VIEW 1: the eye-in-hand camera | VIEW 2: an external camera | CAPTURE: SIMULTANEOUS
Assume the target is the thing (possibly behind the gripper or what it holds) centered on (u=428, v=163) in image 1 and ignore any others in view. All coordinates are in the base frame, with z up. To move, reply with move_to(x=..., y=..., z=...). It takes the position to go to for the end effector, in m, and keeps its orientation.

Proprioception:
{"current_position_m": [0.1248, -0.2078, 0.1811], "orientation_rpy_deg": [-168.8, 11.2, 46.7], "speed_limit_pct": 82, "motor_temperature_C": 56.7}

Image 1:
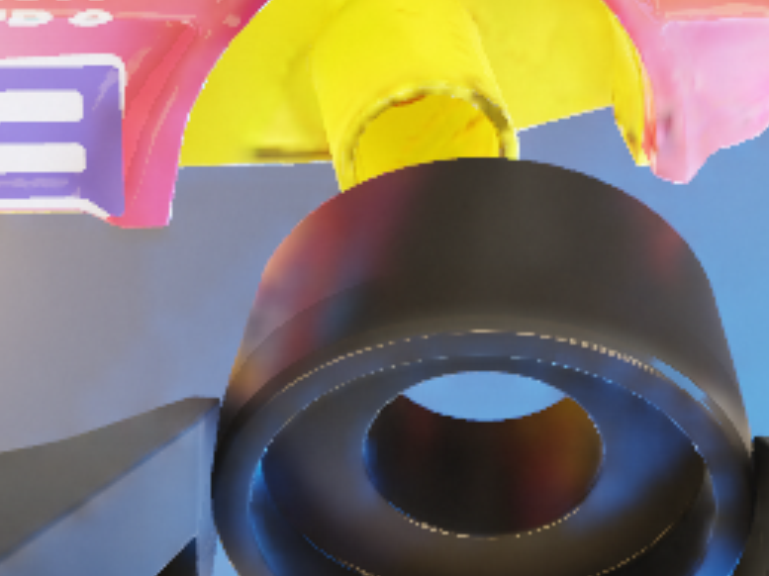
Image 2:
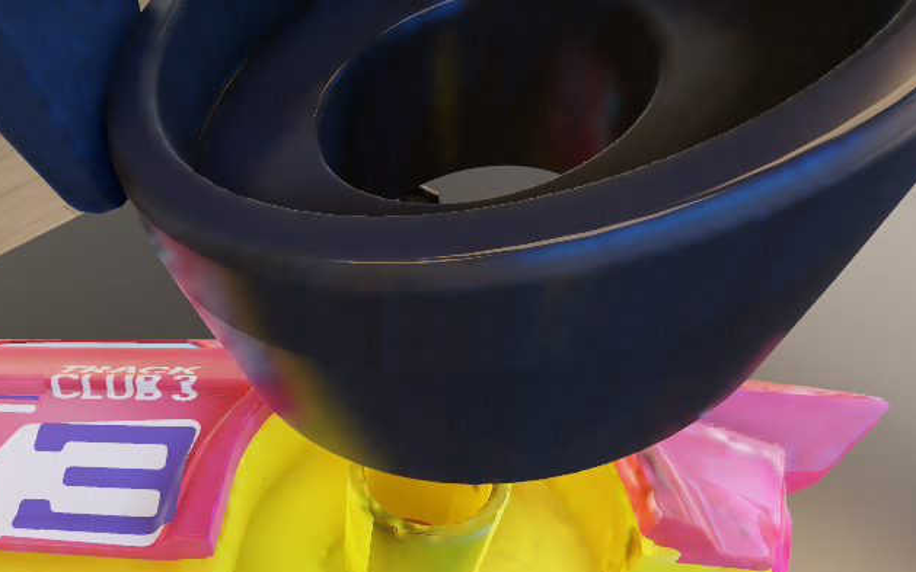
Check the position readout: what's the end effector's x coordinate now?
0.1248
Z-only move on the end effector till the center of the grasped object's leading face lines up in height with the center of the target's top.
move_to(x=0.1248, y=-0.2078, z=0.1492)
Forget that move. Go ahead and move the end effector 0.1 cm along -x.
move_to(x=0.1238, y=-0.2078, z=0.1811)
